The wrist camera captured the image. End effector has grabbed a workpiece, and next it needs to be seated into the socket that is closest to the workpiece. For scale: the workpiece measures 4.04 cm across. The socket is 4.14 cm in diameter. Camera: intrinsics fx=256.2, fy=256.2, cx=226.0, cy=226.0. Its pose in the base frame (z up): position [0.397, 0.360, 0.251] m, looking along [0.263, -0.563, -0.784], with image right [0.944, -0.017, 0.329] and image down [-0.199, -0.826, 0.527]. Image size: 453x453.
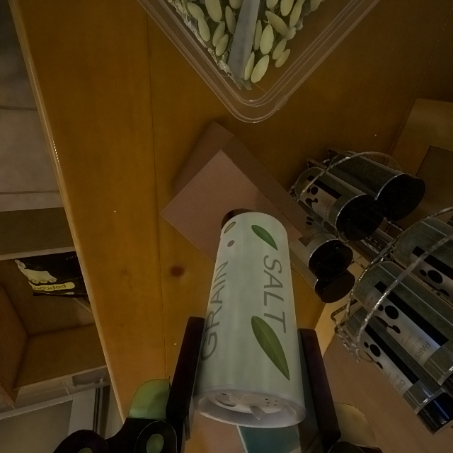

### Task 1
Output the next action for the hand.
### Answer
Swing the workpiece's tail end 12° left, pivoting on its leading end. Move the workpiece 6.5 mm left and 27.0 mm farther from the camera. Then guide it straight in.
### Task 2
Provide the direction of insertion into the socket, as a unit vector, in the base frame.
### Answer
[0.60, 0.03, -0.80]
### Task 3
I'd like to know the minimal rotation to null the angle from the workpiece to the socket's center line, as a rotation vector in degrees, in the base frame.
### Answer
[-3, -11, -3]
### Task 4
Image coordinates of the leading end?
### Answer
(253,236)
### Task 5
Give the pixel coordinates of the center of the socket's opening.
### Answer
(245,230)
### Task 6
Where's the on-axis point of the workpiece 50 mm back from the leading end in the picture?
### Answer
(250,307)
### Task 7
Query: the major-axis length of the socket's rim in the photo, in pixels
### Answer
52 px
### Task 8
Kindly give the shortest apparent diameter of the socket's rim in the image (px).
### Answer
40 px
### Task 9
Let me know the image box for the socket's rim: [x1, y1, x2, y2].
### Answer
[221, 208, 271, 250]
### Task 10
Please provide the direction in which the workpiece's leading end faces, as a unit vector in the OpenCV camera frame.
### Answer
[0.11, -0.64, 0.76]
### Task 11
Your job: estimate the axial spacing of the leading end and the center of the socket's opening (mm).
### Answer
35.7 mm
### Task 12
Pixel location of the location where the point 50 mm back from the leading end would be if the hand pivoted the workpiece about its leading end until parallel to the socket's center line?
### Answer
(229,299)
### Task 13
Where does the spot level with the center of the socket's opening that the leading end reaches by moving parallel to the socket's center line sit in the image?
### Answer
(264,207)
